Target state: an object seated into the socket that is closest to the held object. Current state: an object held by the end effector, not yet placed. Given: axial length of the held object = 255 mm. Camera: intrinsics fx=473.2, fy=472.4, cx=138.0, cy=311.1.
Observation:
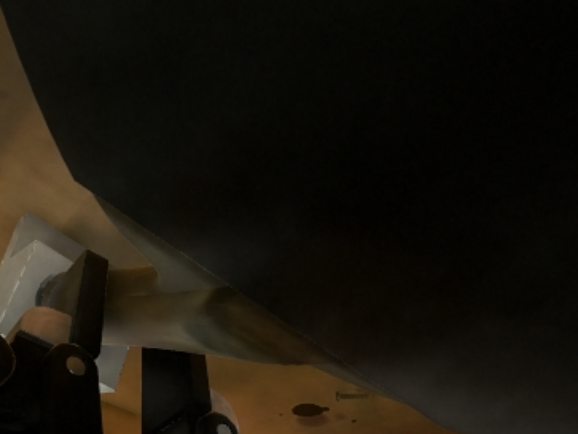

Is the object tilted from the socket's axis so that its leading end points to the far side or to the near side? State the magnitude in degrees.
far side, 11.4°
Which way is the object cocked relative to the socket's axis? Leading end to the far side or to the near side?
far side
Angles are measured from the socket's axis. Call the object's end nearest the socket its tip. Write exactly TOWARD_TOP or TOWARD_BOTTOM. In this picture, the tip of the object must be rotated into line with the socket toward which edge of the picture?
TOWARD_BOTTOM
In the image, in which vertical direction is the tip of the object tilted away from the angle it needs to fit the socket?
Up
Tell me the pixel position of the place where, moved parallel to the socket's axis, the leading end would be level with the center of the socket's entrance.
(77, 310)
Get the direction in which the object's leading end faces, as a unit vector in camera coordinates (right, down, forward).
[-0.49, -0.01, 0.87]
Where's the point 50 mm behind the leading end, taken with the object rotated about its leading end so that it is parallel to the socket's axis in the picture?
(174, 274)
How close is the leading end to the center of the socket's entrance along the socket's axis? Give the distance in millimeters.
4.5 mm
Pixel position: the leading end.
(83, 308)
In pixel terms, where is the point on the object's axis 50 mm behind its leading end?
(154, 308)
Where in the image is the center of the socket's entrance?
(76, 310)
